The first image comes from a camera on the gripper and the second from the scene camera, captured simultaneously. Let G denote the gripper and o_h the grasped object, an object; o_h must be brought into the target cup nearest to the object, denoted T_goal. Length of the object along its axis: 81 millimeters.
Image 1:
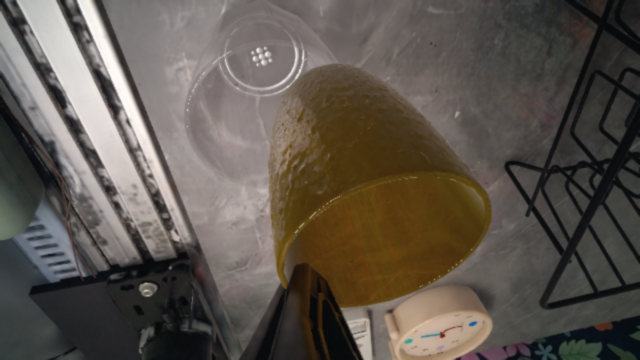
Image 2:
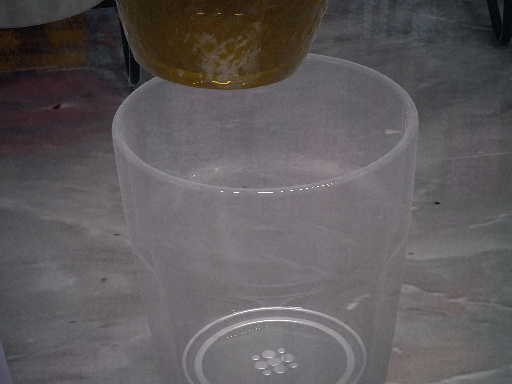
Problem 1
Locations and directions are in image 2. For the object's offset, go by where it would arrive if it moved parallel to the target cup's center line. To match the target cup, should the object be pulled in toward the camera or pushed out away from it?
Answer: Pulled in
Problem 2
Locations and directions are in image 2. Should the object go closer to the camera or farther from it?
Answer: Closer
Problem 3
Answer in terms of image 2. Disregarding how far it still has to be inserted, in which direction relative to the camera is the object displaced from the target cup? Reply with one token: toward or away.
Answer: away
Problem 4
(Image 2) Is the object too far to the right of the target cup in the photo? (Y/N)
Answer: N
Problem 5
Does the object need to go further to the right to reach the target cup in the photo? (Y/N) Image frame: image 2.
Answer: Y
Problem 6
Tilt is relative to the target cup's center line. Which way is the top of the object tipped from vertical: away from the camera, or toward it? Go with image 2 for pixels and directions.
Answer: away
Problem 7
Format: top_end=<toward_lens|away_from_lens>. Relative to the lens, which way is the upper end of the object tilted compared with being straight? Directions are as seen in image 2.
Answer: top_end=away_from_lens
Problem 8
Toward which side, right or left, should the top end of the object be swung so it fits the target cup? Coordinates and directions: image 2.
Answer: left
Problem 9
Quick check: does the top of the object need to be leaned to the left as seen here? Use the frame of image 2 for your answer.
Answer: Yes.
